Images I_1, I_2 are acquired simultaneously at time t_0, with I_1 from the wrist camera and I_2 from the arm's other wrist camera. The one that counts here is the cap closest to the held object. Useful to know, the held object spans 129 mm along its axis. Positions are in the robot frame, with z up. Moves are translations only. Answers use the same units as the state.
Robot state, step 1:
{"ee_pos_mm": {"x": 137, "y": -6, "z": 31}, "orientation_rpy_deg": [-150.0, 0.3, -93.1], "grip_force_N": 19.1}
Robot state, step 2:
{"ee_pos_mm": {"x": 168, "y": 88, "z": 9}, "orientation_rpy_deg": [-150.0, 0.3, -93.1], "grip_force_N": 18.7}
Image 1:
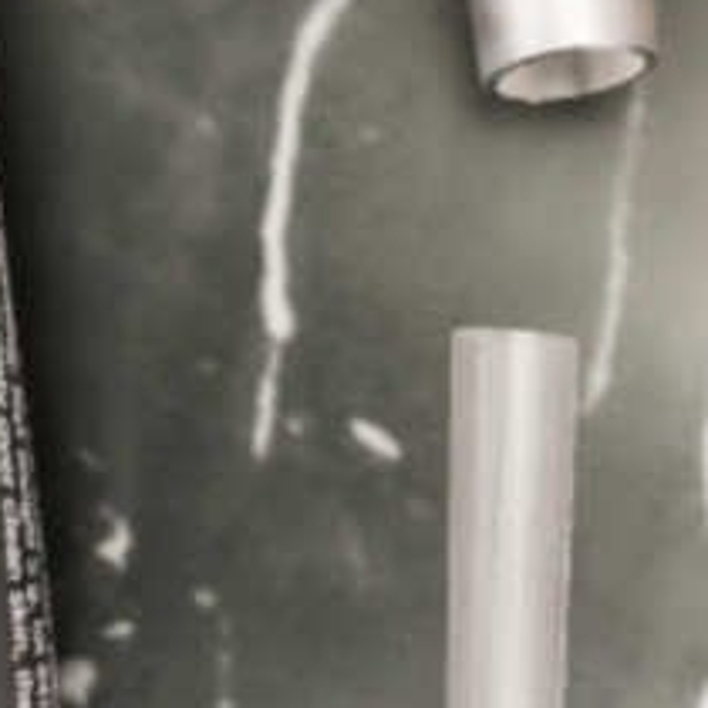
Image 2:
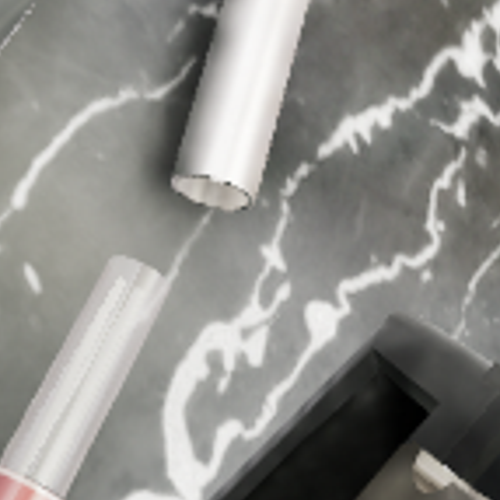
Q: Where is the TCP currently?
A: {"x": 168, "y": 88, "z": 9}

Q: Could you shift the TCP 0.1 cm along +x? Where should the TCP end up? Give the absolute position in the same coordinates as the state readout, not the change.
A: {"x": 169, "y": 88, "z": 9}

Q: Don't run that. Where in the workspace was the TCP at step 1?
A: {"x": 137, "y": -6, "z": 31}
